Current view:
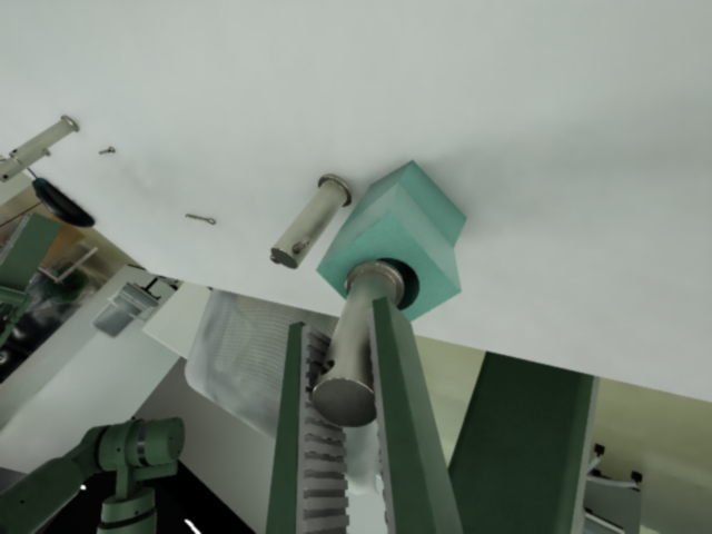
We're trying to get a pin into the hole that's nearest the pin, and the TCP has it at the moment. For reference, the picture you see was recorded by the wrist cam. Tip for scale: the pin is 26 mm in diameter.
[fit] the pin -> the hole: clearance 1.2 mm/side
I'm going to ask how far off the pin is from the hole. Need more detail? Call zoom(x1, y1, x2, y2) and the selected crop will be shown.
zoom(230, 170, 510, 450)
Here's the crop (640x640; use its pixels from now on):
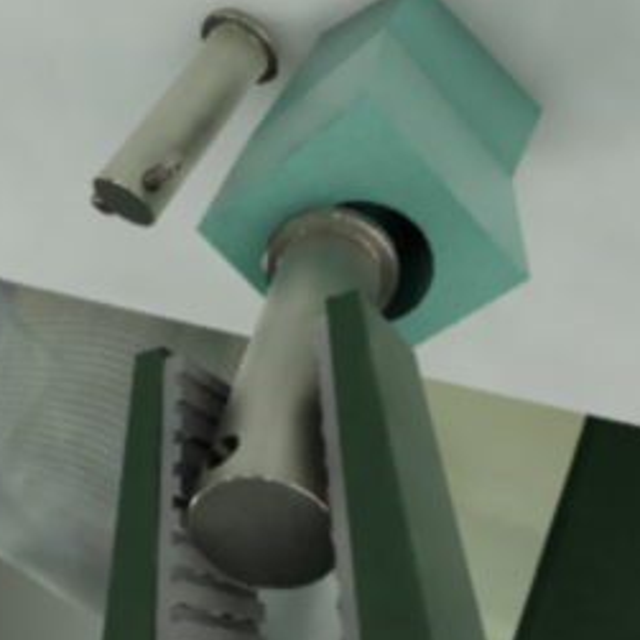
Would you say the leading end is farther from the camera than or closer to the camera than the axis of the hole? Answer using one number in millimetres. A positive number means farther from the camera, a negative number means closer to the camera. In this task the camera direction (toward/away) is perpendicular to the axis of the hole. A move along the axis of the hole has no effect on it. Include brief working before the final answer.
Leading end at (331, 264), hole at (360, 265)
Gap along the axis ≈ 1.9 mm
Pushed straight in, it lands at (332, 259)
Its miss has a component of 0.3 px closer to the camera
Scale that way ≈ 4.36 px/mm
Offset = 0.3 / 4.36 = 0.1 mm
Answer: -0.1
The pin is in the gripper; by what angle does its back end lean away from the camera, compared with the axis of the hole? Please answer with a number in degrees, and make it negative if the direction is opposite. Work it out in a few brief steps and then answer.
If it were straight, the pin would be seen about 32° from end-on
It's seen about 31° from end-on
Its back end leans 32 - 31 = 1° closer to the camera, so its leading end points farther from the camera
Answer: -1
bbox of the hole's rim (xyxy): [289, 201, 433, 324]
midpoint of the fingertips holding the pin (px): (279, 376)
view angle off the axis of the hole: 31°
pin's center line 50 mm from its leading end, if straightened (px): (287, 448)
